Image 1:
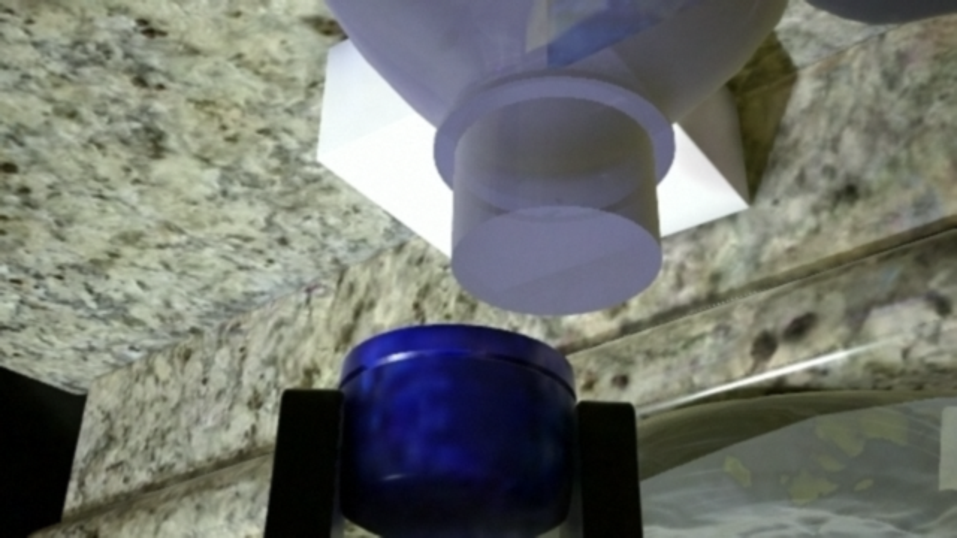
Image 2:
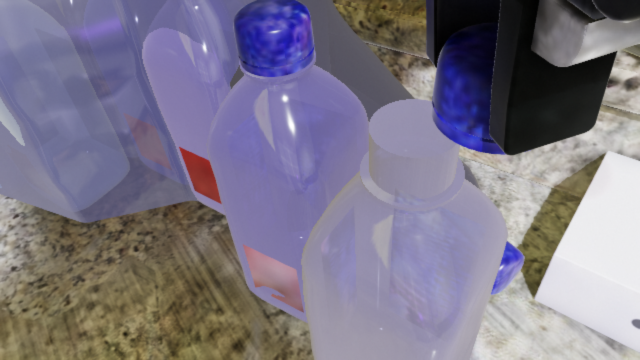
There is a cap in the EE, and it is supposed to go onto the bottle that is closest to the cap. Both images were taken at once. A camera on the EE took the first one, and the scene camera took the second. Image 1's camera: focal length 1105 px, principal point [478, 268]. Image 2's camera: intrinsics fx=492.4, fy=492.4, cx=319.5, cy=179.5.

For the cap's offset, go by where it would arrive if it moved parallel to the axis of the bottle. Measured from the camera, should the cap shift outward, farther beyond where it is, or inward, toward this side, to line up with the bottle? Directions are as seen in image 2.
Outward

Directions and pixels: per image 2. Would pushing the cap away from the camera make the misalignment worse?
No

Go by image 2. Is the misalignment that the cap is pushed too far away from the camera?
No

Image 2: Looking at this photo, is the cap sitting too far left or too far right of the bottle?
It's sitting too far right.

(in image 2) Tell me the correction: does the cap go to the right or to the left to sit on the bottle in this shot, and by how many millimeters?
To the left, 19.4 millimeters
